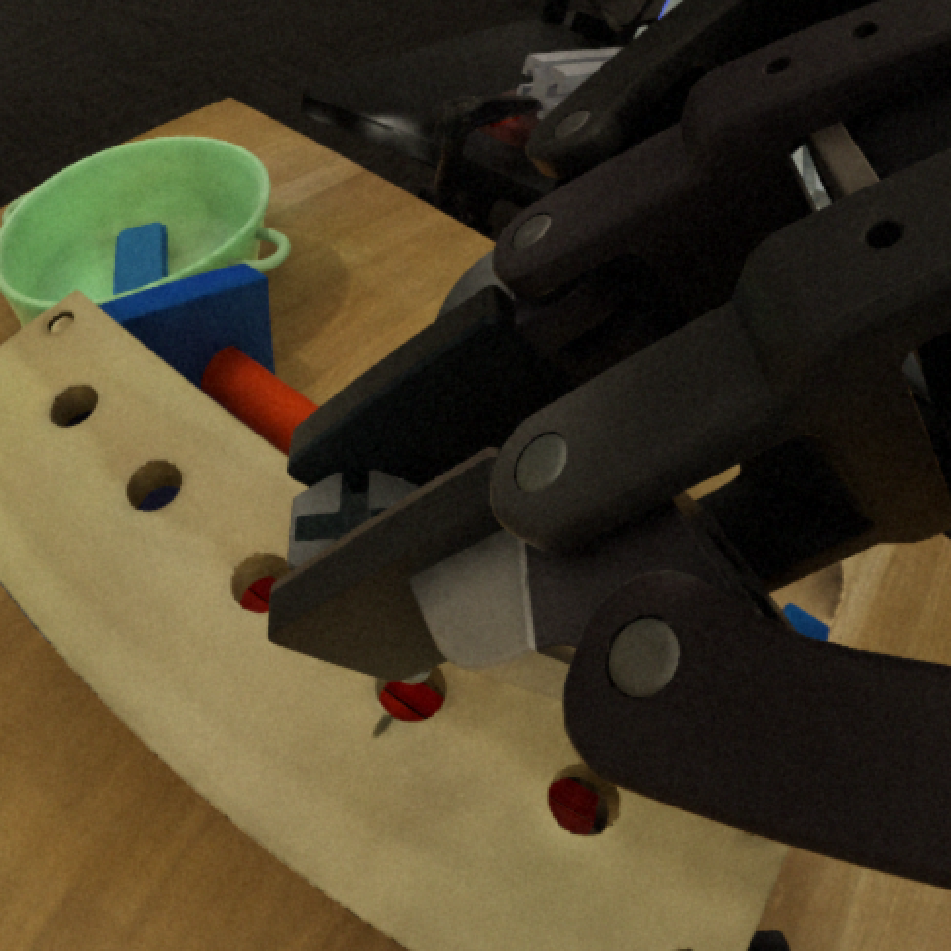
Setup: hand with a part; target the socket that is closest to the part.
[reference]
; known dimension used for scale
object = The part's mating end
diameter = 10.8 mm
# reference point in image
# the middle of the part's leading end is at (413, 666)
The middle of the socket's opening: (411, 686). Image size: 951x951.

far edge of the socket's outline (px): (410, 653)
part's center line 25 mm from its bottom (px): (388, 611)
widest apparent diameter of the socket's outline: 71 px
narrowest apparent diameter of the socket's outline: 67 px
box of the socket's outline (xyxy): [375, 653, 446, 721]
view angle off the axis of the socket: 22°
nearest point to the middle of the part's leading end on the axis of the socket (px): (410, 666)
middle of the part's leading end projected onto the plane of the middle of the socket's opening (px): (413, 687)
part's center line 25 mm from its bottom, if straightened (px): (412, 603)
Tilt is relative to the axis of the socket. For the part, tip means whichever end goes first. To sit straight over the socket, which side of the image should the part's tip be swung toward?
Left
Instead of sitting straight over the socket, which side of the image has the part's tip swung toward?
Right
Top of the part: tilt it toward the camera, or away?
Away
